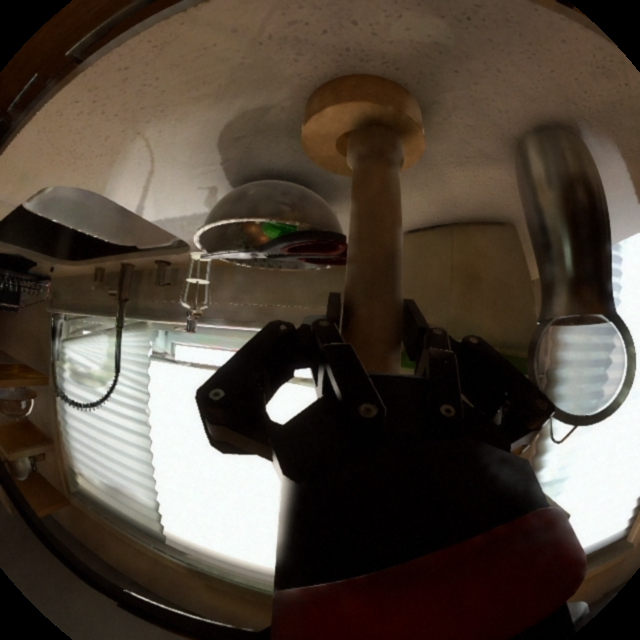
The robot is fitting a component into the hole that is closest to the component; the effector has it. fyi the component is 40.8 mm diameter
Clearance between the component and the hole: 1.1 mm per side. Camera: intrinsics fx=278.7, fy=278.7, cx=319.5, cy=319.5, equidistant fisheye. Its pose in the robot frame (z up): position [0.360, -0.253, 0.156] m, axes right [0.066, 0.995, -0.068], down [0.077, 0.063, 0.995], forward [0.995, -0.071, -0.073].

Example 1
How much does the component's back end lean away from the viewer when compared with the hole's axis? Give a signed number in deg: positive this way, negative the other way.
+0.1
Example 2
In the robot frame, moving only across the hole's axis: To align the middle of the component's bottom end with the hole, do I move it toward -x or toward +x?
+x
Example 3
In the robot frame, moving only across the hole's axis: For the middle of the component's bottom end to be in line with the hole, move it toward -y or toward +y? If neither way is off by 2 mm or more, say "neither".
-y
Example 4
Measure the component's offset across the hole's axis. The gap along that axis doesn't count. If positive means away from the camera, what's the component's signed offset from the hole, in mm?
-11.6 mm
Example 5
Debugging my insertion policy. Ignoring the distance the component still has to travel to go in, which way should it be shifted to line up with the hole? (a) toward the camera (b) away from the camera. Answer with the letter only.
b
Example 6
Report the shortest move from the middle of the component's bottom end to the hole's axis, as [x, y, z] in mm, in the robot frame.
[12.4, -8.0, 0.0]
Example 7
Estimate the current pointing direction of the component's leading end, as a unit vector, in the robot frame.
[0.00, 0.00, -1.00]
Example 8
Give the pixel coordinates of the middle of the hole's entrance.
(363,146)
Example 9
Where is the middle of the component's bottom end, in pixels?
(375,142)
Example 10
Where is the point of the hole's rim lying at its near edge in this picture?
(362,128)
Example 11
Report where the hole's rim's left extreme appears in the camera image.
(335,146)
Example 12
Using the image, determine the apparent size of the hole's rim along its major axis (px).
55
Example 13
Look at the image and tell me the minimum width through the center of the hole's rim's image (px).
32
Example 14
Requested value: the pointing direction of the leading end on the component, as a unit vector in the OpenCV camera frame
[0.07, -1.00, 0.07]
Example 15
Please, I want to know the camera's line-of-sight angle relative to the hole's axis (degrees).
49.7
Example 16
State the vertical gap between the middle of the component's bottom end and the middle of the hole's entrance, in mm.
5.7
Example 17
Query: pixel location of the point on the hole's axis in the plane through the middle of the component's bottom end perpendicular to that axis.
(363,151)
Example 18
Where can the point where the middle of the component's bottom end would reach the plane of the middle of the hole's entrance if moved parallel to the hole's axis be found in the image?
(374,137)
